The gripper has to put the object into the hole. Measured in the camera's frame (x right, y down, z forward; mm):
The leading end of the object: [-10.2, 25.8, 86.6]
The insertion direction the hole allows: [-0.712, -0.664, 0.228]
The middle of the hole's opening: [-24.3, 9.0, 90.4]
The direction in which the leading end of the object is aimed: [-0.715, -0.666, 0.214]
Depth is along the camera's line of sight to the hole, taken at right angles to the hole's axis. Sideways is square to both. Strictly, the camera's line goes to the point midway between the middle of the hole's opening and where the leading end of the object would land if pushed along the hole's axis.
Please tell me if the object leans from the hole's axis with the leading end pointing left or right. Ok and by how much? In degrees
0 degrees
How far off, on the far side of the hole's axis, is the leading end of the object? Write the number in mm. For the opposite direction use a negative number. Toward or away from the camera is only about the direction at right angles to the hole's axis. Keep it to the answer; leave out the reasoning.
+2.0
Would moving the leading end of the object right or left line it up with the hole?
Right
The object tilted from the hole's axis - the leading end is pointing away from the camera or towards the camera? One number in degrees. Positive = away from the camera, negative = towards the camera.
-1
